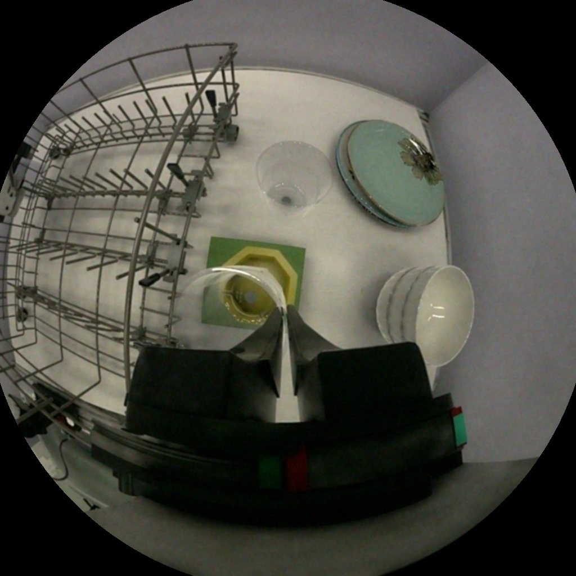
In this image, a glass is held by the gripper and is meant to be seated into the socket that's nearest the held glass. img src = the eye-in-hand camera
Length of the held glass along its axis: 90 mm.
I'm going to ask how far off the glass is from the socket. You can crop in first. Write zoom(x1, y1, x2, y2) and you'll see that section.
zoom(210, 220, 340, 350)
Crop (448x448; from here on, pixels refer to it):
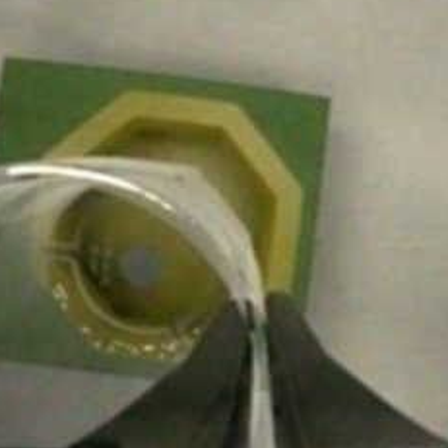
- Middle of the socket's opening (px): (165,228)
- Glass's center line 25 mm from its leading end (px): (127,284)
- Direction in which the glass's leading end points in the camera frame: [0.03, -0.22, 0.97]
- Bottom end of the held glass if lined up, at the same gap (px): (164,228)

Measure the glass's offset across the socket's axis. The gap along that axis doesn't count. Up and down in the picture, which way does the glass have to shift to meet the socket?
Up
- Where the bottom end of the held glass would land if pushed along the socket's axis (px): (146,259)

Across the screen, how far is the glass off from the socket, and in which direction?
6.0 mm to the left

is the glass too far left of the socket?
yes
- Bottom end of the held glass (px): (145,261)

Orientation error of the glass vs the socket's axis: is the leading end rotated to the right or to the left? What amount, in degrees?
9° right

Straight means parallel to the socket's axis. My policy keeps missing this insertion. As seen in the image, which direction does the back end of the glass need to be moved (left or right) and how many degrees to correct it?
Right, 9 degrees

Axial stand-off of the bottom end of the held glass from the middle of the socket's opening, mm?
Can't tell exactly from nearly end-on: probably 1 to 25 mm. A look from the side would help.

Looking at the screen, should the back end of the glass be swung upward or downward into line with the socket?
upward

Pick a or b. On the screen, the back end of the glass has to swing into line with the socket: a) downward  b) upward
b
